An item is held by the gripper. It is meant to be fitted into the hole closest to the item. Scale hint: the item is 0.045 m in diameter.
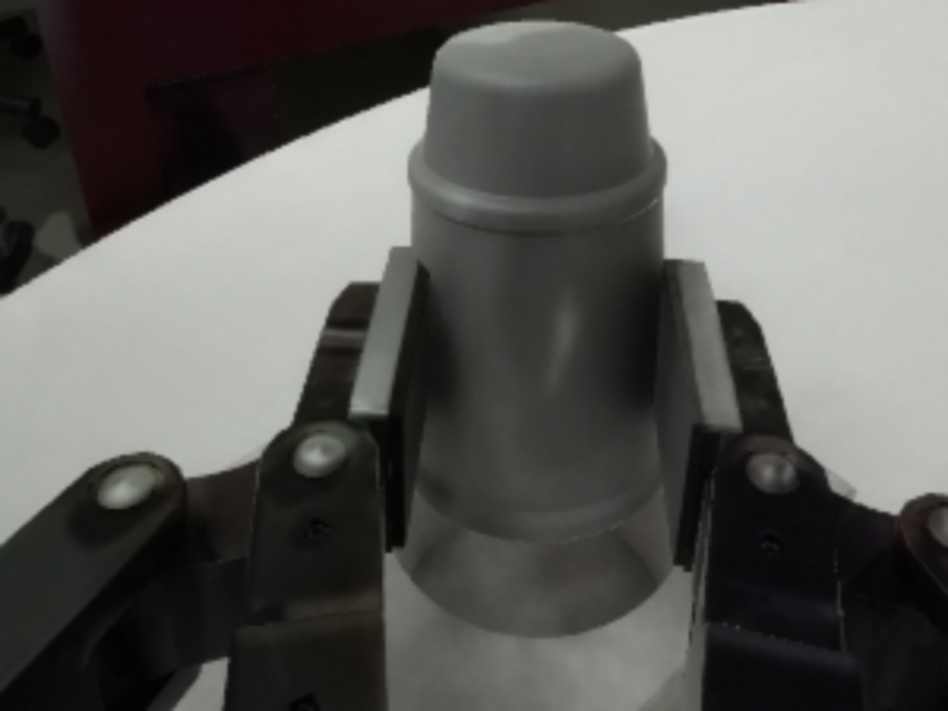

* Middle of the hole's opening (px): (536, 484)
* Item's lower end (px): (537, 440)
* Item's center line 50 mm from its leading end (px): (541, 162)
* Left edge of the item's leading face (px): (401, 436)
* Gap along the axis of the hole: 0.006 m
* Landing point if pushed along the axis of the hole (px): (536, 463)

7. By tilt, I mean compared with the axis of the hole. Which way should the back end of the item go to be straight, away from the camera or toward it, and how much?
Toward the camera, 9 degrees.

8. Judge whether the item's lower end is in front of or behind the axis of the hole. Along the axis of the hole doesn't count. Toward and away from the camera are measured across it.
Behind

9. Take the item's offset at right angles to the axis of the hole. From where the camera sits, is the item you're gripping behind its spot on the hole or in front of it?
Behind
